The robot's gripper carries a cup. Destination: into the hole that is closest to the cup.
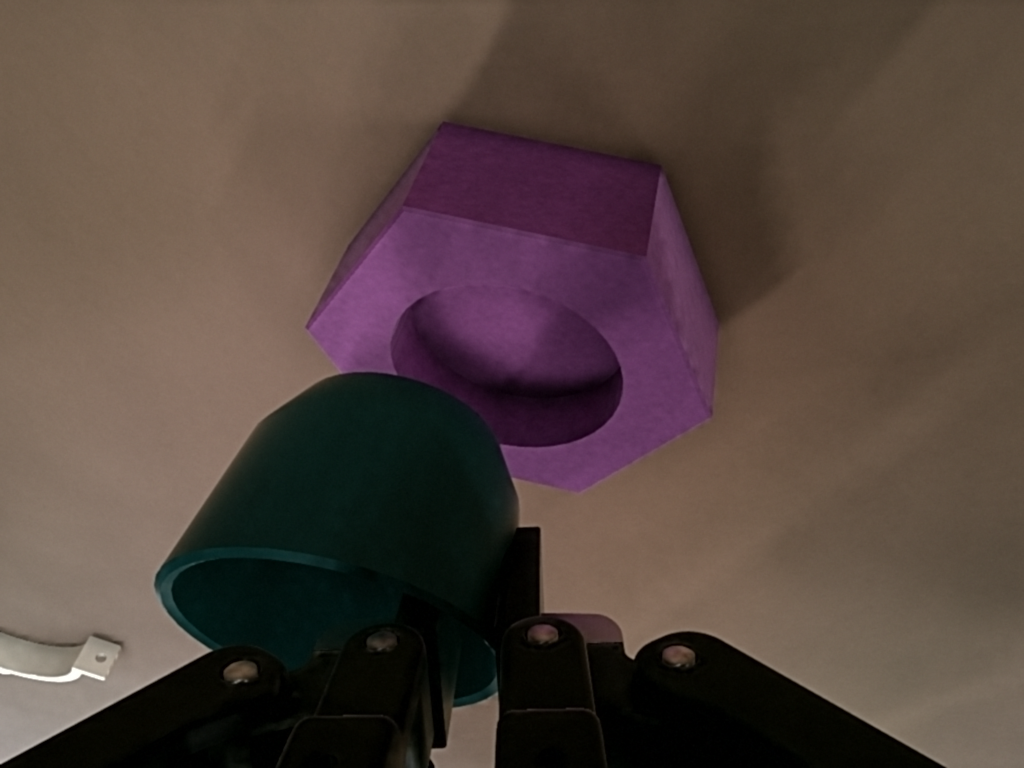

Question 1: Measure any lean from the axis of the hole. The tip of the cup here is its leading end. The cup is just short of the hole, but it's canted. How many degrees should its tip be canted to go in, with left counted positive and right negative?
-2.3°
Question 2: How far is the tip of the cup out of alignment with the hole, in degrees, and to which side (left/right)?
2.3 degrees, left
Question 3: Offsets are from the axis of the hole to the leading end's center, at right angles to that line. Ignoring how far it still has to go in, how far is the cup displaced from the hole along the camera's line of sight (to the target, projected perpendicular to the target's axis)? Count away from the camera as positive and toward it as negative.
-8.2 mm
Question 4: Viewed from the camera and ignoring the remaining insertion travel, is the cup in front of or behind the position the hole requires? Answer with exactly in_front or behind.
in_front
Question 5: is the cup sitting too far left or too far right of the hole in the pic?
too far left
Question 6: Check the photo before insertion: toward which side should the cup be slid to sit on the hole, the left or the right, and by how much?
The right, 18.0 mm
